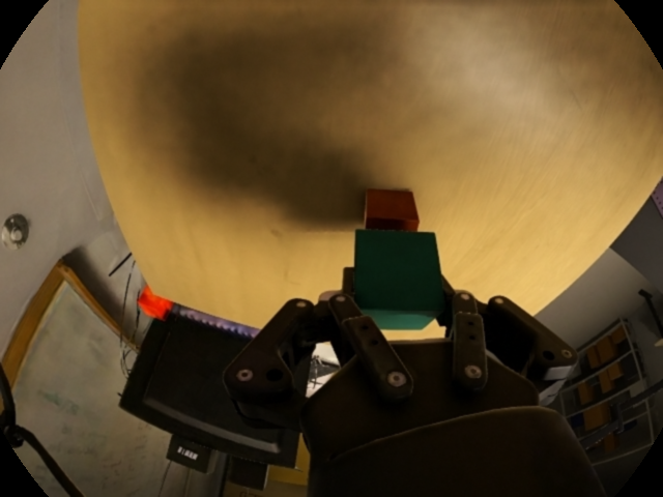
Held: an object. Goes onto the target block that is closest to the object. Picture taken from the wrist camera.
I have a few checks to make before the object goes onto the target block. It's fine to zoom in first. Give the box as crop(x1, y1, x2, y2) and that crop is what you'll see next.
crop(290, 150, 480, 340)
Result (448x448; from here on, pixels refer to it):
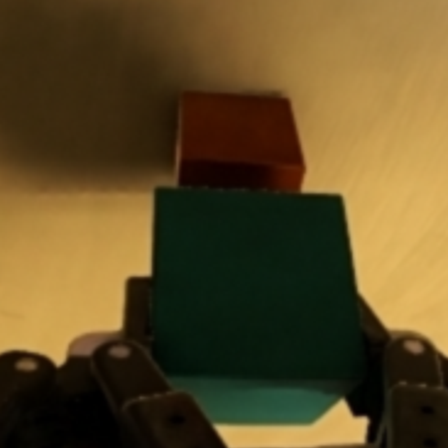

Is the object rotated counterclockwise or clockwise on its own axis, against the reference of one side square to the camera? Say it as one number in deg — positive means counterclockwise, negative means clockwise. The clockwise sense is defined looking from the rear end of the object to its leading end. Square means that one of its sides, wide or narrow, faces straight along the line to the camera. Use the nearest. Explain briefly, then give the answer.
Across its leading end, its midline runs from (152, 232) to (321, 239)
Square to the camera, that would run from (152, 239) to (324, 231)
So it's rolled about 10° clockwise
Final answer: -10

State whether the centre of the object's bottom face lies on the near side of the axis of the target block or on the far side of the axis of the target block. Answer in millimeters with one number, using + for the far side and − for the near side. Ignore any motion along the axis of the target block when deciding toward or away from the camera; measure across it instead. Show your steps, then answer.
Leading end at (238, 235), target block at (236, 209)
Gap along the axis ≈ 18.8 mm
Pushed straight on, it lands at (235, 192)
Its miss has a component of 16.8 px to the near side
Scale that way ≈ 2.33 px/mm
Offset = 16.8 / 2.33 = 7.2 mm
Final answer: -7.2

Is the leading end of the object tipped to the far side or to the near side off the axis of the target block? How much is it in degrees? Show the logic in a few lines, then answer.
If it were straight, the object would be seen about 46° from end-on
It's seen about 60° from end-on
Its rear end leans 60 - 46 = 14° to the far side, so its leading end points to the near side
Final answer: 14 deg to the near side

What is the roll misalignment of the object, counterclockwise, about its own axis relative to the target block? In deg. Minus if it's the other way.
0

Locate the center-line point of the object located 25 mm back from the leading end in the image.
(241, 315)

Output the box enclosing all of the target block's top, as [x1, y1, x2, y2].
[171, 157, 309, 254]

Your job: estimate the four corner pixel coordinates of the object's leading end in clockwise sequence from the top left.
(153, 184), (345, 192), (302, 276), (150, 270)

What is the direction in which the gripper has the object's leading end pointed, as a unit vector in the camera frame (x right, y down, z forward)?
[0.08, -0.86, 0.50]

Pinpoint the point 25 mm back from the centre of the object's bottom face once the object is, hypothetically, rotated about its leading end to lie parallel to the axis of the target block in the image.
(242, 303)

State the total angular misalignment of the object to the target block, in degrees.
14
